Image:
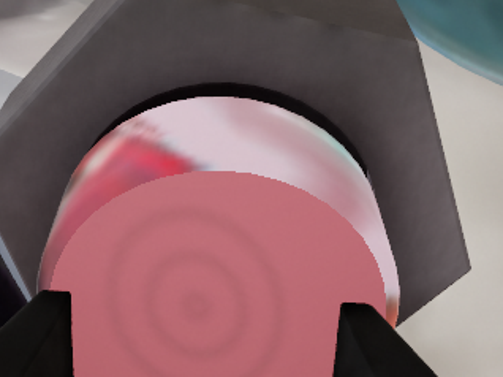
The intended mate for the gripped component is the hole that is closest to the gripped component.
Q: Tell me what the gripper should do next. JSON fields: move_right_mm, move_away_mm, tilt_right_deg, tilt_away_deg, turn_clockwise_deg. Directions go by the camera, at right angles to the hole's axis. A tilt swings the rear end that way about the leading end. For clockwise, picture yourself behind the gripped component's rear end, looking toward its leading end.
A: {"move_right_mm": 0.6, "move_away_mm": 2.4, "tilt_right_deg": -1, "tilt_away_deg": 0, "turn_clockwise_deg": 0}
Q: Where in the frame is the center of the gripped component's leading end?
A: (218, 235)
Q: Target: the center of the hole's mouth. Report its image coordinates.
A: (223, 221)
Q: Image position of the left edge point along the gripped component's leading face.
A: (61, 229)
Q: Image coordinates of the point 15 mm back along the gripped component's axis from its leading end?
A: (217, 301)
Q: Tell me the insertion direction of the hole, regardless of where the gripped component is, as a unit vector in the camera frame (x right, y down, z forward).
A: [0.03, -0.40, 0.91]
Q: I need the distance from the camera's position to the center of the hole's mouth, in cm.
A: 13.2 cm
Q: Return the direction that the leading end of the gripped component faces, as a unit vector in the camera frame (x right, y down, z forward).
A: [0.02, -0.40, 0.92]
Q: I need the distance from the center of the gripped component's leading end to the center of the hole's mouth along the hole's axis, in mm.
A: 7 mm
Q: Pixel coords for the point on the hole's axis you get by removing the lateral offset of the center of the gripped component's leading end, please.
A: (222, 249)
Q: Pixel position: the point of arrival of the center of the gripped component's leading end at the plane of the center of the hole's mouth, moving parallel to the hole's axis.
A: (220, 208)
